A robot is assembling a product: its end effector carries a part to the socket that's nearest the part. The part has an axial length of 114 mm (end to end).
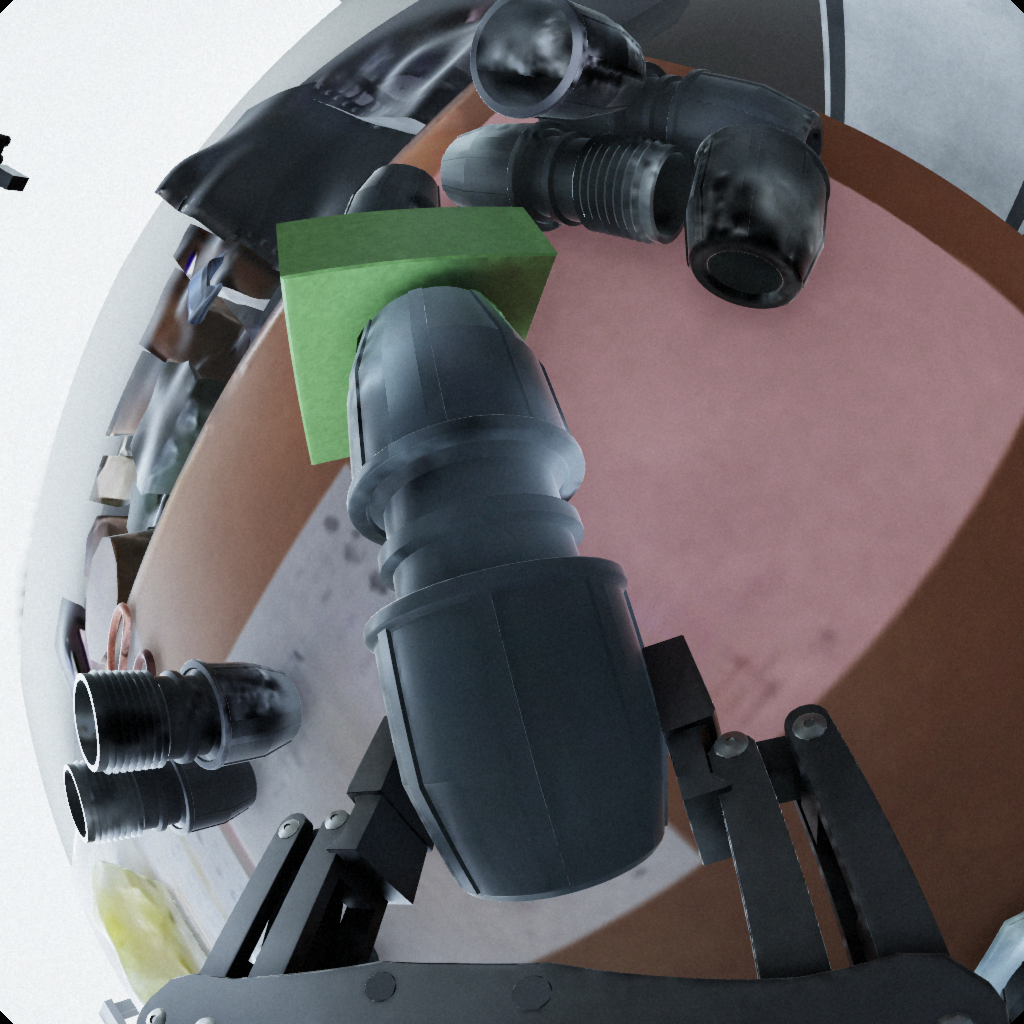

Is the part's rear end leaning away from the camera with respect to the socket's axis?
no
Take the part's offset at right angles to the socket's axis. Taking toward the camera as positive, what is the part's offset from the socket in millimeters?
9.7 mm
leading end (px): [433, 339]
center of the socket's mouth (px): [431, 347]
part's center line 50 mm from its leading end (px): [474, 520]
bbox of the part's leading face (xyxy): [362, 282, 501, 386]
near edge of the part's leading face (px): [413, 286]
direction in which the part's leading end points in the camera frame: [-0.24, -0.87, 0.42]
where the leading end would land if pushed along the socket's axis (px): [426, 322]
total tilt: 8.1°
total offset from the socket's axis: 9.8 mm
